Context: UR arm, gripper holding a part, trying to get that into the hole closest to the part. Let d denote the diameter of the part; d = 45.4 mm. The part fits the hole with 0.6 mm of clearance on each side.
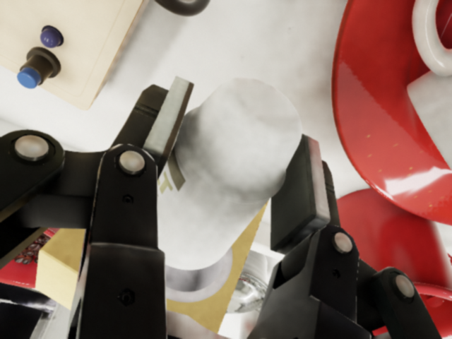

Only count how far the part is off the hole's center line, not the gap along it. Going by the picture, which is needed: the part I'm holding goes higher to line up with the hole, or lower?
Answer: higher
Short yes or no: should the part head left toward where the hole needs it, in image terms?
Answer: No
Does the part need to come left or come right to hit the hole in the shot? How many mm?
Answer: Right, 11.8 mm
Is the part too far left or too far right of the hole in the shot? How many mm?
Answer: Left, 11.8 mm
